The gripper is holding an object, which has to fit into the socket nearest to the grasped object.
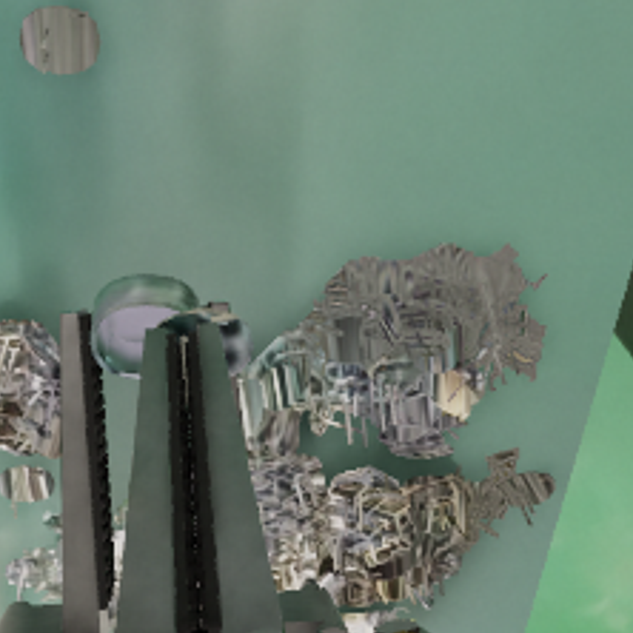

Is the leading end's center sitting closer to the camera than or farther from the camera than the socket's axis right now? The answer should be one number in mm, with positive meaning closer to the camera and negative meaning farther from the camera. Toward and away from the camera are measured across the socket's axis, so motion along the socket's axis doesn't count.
3.0
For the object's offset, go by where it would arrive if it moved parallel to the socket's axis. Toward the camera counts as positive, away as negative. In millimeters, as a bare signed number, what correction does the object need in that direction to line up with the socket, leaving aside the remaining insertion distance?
-3.0
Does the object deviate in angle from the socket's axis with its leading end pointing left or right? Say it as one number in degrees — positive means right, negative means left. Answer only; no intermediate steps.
1
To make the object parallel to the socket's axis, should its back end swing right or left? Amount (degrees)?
1 degree right
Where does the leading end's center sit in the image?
(200, 345)
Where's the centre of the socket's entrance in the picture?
(146, 341)
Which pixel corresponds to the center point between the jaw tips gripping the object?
(185, 372)
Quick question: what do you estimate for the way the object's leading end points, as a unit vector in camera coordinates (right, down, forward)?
[-0.02, -0.57, 0.82]
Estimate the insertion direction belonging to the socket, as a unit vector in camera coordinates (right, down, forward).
[-0.03, -0.58, 0.81]
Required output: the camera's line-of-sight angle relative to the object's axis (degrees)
35
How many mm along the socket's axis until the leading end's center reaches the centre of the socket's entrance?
6.9 mm
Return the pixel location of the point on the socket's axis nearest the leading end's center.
(146, 359)
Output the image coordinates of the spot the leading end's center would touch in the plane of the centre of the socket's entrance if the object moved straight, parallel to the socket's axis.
(199, 328)
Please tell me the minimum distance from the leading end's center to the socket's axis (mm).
13.1
